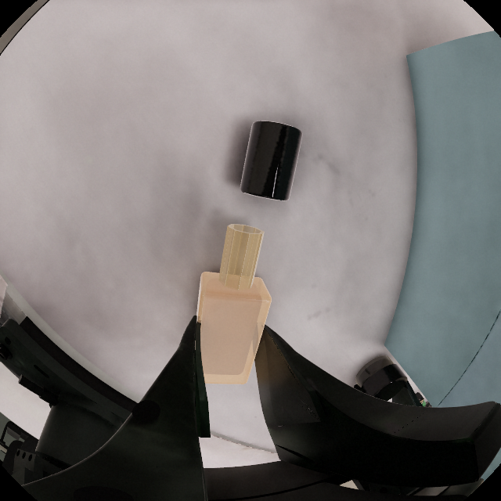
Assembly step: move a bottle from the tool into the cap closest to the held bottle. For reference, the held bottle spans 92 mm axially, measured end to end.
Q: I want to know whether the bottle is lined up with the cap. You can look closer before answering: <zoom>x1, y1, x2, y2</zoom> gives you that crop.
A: <zoom>150, 160, 340, 350</zoom>
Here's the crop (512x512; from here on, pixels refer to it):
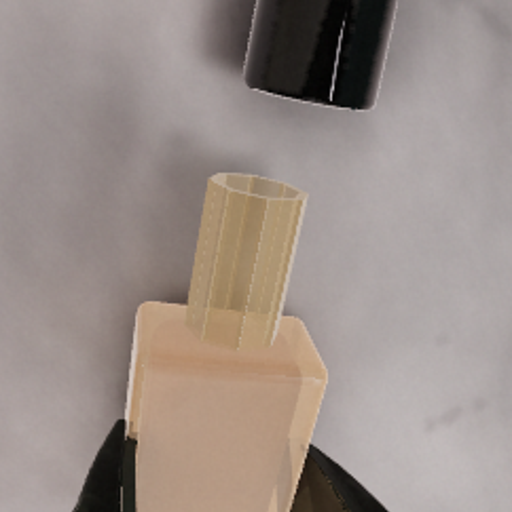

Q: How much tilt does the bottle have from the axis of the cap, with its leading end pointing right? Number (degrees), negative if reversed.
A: 0.6

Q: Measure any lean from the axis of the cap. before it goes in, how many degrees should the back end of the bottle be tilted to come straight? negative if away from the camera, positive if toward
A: -2.7°

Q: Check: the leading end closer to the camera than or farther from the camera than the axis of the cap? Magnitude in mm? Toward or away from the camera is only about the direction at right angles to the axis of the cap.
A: Unclear from this view: somewhere between 2 mm closer and 12 mm farther. I'd look again from closer, or from another side.
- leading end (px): (259, 186)
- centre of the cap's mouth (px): (308, 96)
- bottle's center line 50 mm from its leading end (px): (210, 435)
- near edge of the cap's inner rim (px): (308, 103)
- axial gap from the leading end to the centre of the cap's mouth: 16 mm
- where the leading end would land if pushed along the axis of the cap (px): (277, 90)
